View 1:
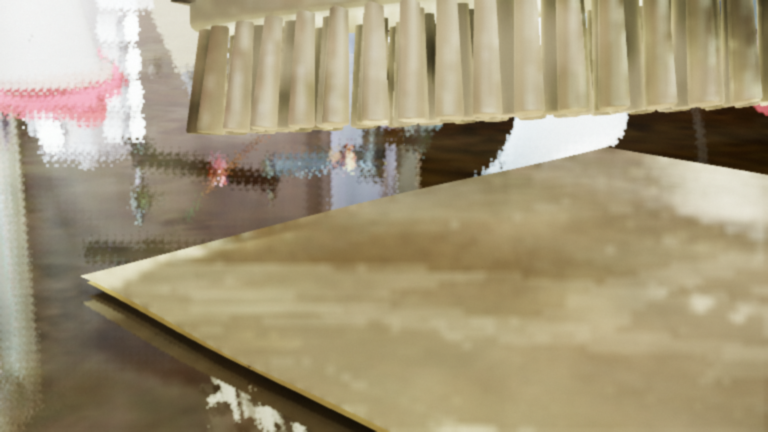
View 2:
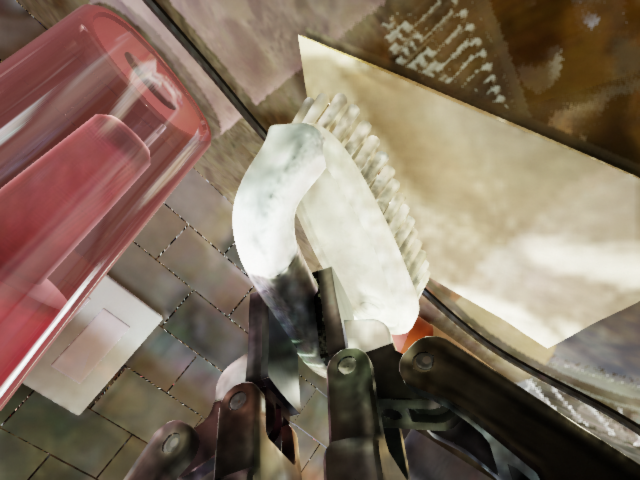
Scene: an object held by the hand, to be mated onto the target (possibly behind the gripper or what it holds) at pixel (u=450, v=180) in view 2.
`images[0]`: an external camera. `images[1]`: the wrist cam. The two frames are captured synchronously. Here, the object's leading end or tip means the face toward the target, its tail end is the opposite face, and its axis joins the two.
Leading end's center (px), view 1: [470, 121]
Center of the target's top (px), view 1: [528, 231]
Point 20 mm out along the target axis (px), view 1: [533, 130]
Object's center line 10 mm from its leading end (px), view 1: [468, 62]
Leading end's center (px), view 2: [371, 203]
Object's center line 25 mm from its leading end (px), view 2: [342, 245]
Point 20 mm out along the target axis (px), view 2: [425, 215]
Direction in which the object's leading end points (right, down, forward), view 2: [0.51, -0.70, 0.50]
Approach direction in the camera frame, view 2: [0.59, -0.75, 0.29]
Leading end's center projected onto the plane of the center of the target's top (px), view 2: [402, 162]
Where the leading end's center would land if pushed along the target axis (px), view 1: [466, 260]
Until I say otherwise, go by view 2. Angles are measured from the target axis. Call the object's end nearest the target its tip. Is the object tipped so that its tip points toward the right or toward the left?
Its tip points toward the left.
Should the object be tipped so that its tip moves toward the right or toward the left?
Its tip should move toward the right.
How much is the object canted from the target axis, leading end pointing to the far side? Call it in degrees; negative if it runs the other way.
+13
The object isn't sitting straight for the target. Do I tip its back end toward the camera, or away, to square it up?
Away
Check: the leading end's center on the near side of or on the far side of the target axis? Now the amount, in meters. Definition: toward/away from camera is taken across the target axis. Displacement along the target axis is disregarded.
0.009 m to the far side
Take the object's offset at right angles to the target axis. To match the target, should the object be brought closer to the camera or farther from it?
Closer
